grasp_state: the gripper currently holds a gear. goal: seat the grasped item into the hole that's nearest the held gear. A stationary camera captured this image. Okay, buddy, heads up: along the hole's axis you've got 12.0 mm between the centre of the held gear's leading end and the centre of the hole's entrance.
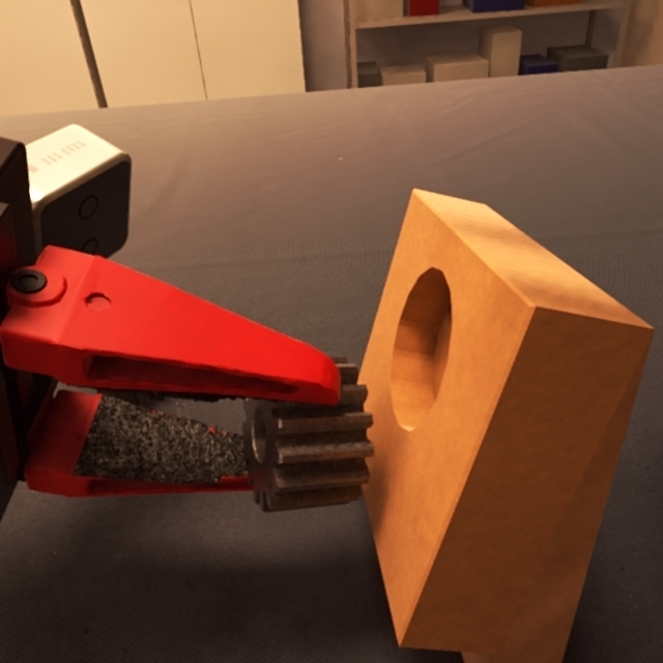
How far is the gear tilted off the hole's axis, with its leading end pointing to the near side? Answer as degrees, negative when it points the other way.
-9
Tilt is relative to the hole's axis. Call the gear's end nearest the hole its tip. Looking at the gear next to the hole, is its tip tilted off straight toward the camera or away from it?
Its tip is tilted off away from the camera.
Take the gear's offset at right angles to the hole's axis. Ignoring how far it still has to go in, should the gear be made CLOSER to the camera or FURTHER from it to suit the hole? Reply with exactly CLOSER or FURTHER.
CLOSER
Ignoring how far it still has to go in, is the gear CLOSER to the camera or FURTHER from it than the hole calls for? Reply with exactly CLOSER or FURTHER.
FURTHER
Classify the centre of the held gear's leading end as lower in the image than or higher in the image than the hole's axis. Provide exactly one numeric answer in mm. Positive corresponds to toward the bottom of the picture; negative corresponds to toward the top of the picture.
+25.1
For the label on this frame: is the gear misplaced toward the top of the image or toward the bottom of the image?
Bottom
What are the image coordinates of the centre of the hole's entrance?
(417, 348)
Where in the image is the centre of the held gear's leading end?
(344, 428)
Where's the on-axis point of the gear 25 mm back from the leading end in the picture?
(260, 433)
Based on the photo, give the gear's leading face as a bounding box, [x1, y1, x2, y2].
[320, 356, 375, 502]
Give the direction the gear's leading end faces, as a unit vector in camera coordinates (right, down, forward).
[0.93, 0.00, 0.36]
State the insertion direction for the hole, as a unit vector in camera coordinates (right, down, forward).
[0.97, 0.17, 0.19]
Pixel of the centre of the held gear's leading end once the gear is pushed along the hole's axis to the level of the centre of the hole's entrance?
(384, 434)
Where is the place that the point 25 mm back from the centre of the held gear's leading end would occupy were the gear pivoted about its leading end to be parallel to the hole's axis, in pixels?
(259, 416)
